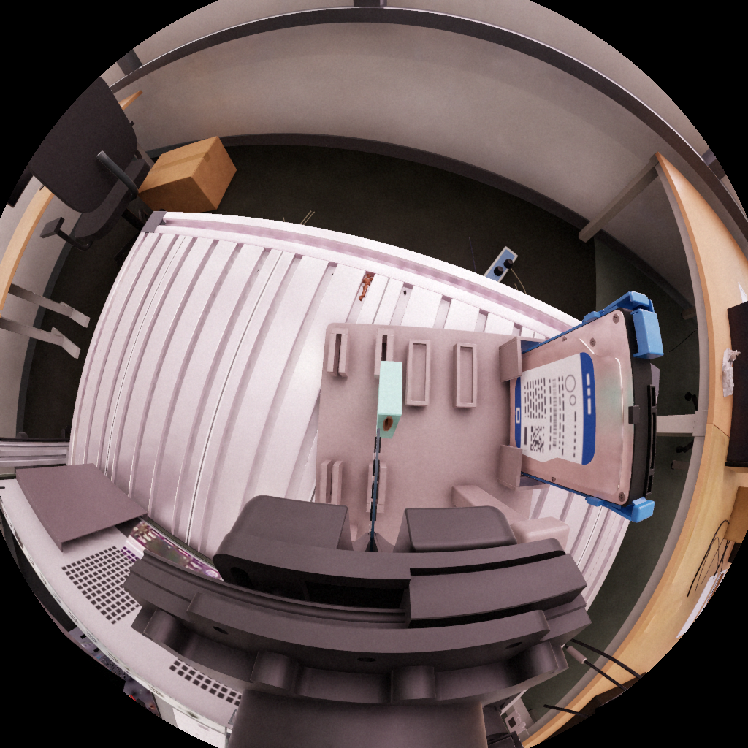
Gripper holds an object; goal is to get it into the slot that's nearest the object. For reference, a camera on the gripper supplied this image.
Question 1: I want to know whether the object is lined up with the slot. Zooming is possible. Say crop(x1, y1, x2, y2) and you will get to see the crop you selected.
crop(280, 360, 530, 610)
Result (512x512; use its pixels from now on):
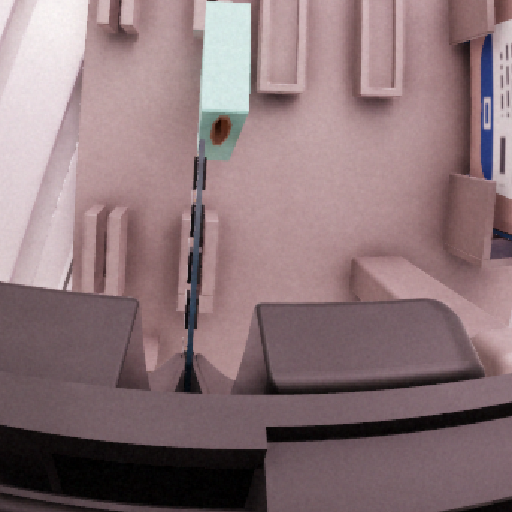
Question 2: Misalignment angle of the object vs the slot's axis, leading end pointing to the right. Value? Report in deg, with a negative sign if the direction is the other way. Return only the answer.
0.4
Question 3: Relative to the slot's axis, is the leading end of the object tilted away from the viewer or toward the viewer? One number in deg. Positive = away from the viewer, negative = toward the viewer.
-8.4
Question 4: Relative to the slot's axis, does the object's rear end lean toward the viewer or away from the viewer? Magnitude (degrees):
away, 8.4°
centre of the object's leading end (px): (201, 142)
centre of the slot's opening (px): (220, 132)
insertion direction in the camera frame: [0.05, -0.92, 0.39]
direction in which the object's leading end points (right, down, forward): [0.06, -0.97, 0.26]
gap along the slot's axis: 3 mm
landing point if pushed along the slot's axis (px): (201, 132)
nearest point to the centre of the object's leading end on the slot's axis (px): (219, 143)
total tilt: 8.4°
